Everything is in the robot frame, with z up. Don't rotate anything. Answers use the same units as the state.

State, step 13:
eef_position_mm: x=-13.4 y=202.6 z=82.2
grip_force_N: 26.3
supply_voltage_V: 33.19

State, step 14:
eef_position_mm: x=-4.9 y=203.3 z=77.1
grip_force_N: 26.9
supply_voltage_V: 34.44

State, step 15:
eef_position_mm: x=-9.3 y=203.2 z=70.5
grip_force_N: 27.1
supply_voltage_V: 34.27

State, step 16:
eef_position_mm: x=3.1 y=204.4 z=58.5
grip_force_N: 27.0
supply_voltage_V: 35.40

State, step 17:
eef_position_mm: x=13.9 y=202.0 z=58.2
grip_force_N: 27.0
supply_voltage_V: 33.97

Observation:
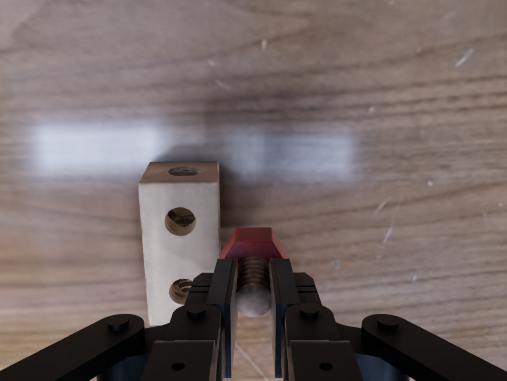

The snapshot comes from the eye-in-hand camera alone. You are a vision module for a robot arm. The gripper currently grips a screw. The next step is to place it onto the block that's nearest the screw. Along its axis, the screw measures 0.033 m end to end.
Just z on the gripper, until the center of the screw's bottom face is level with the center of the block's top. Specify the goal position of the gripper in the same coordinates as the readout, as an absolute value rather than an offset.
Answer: x=13.9 y=202.0 z=56.0
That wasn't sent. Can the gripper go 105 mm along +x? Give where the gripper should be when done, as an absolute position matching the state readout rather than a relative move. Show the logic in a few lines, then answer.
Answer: Now at x=13.9 y=202.0 z=58.2
Move by x=105.0 y=0.0 z=0.0
x: 13.9 + 105.0 = 118.9
y: 202.0 + 0.0 = 202.0
z: 58.2 + 0.0 = 58.2
Answer: x=118.9 y=202.0 z=58.2
